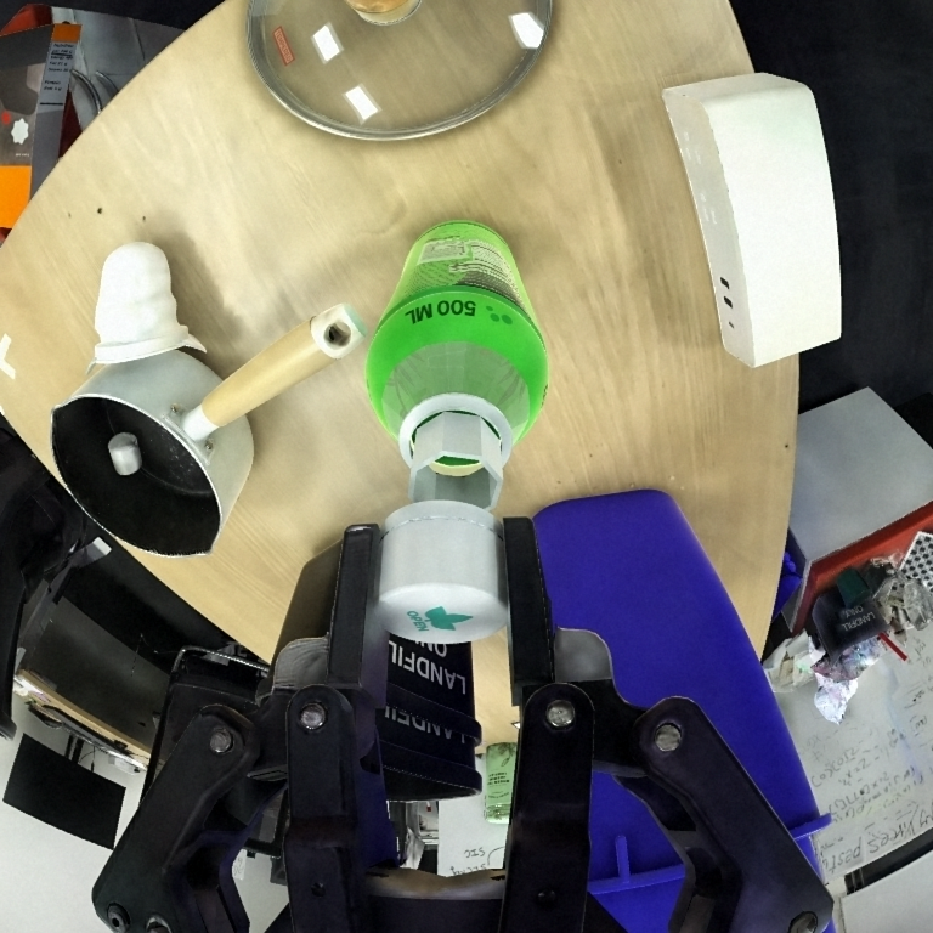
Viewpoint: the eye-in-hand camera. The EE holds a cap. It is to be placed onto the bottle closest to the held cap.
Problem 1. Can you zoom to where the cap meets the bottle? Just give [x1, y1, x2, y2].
[320, 400, 560, 640]
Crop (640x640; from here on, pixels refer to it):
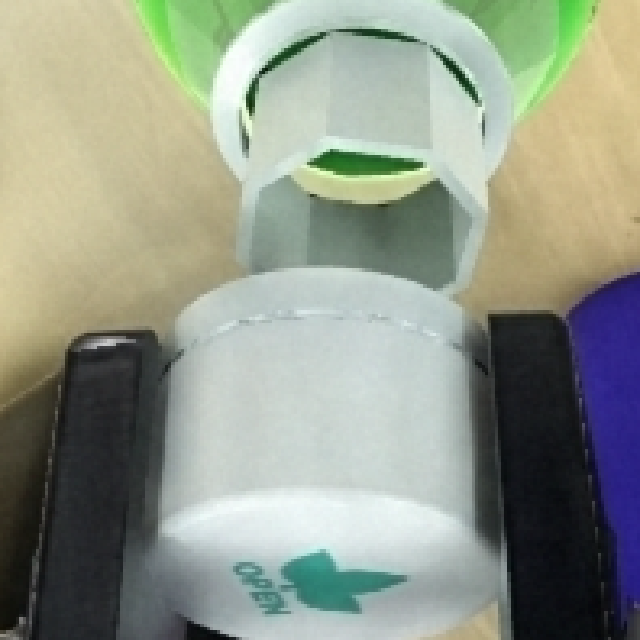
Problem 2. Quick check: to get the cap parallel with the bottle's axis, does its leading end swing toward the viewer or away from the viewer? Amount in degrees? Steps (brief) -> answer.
Leading end at [328, 370]
20 mm back along its center line: [323, 577]
If it were straight, that would be at [320, 561]
The difference has a component of 17.5 px away from the viewer
At about 6.72 px/mm, that's 17.5 / 6.72 = 2.6 mm
Its back end leans asin(2.6 / 20) = 7° that way, so its leading end points toward the viewer
So: away, 7°
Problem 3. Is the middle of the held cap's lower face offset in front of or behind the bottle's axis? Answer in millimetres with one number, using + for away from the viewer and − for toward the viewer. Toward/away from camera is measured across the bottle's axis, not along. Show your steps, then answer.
Leading end at [328, 370], bottle at [358, 237]
Gap along the axis ≈ 13.9 mm
Pushed straight on, it lands at [333, 262]
Its miss has a component of 25.8 px away from the viewer
Scale that way ≈ 7.69 px/mm
Offset = 25.8 / 7.69 = 3.4 mm
So: 3.4
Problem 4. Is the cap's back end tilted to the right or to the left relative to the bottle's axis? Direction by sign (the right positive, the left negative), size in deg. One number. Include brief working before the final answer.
Leading end at [328, 370]
20 mm back along its center line: [323, 577]
If it were straight, that would be at [320, 561]
The difference has a component of 3.8 px to the right
At about 12.78 px/mm, that's 3.8 / 12.78 = 0.3 mm
Its back end leans asin(0.3 / 20) = 1° that way, so its leading end points to the left
So: 1
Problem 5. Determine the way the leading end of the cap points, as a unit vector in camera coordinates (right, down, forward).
[-0.01, -0.73, 0.68]
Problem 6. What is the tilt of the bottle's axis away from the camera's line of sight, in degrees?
42°
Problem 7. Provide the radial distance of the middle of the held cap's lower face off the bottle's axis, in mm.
4.1 mm
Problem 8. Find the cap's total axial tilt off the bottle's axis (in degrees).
8°
